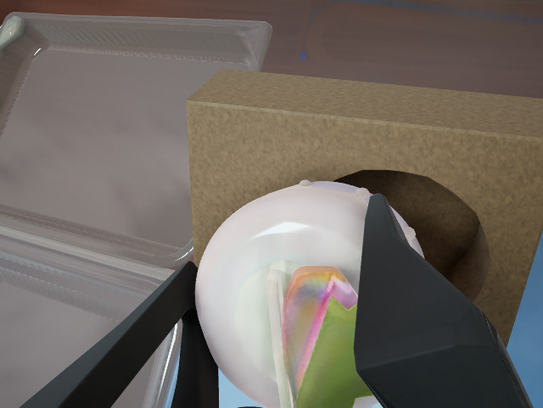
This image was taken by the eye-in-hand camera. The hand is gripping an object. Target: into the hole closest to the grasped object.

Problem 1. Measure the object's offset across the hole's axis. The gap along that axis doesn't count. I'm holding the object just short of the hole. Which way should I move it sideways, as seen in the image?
Right.

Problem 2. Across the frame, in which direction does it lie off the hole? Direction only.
left

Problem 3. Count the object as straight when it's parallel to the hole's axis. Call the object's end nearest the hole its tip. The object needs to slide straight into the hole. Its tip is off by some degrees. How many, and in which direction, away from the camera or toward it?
18 degrees, away from the camera.

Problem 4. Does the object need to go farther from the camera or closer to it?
Closer to the camera, by 3 mm.

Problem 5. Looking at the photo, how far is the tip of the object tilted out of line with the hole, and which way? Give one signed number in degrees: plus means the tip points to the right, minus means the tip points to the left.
8°

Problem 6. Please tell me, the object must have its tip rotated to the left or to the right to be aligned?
To the left.
